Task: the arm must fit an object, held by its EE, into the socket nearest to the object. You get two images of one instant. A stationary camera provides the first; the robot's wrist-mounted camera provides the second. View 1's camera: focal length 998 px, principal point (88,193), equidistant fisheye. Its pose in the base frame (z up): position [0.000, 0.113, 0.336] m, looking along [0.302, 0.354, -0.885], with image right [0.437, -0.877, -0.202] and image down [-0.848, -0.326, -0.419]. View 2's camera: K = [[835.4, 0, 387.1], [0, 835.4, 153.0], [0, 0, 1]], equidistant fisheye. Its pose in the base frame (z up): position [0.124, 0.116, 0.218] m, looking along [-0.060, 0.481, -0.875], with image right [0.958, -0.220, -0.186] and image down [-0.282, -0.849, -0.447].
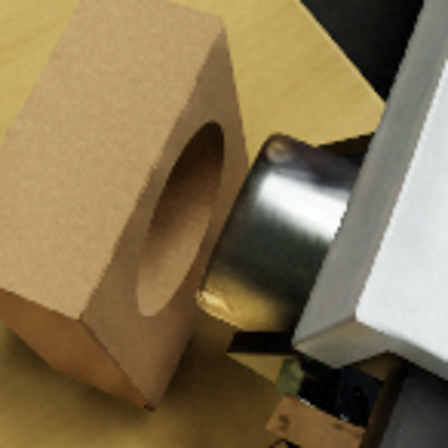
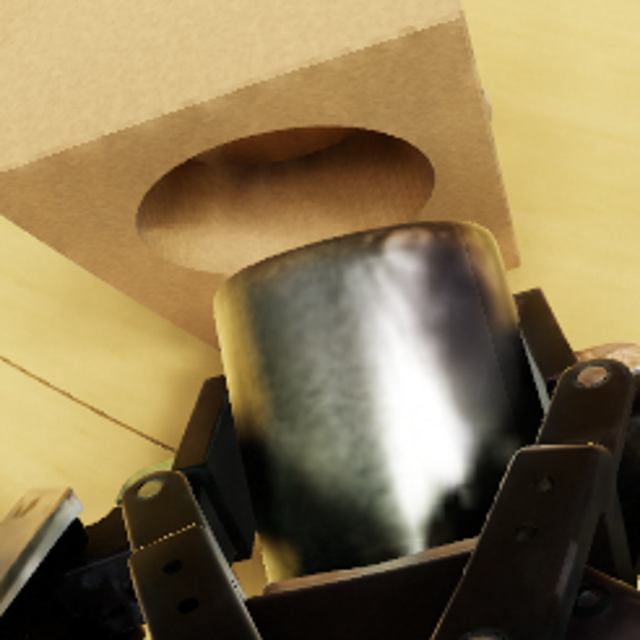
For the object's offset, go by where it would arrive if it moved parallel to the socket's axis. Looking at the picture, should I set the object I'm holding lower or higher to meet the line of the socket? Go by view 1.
lower

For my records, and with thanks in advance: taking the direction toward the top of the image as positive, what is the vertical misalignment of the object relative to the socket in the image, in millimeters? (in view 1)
+5.8 mm

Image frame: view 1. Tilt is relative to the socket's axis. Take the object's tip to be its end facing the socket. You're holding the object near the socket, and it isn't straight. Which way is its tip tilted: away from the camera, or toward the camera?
toward

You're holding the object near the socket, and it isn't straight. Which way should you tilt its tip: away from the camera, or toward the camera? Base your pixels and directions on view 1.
away

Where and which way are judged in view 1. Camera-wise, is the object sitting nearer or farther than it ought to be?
farther

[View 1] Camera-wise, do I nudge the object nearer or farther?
nearer

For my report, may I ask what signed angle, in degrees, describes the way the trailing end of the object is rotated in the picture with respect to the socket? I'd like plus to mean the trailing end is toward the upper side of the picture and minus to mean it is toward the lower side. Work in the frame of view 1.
-5°
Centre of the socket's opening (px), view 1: (183,219)
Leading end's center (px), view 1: (232,216)
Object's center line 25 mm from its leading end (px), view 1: (309,251)
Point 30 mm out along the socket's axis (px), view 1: (279,255)
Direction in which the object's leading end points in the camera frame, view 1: [-0.89, -0.41, 0.19]
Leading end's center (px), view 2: (352,262)
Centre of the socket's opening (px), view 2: (287,211)
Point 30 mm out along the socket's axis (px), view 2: (316,356)
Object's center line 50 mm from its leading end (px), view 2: (412,510)
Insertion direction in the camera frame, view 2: [-0.22, -0.85, 0.48]
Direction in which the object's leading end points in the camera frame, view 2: [-0.23, -0.92, 0.31]
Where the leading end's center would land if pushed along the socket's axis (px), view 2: (341,214)
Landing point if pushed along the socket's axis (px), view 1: (199,204)
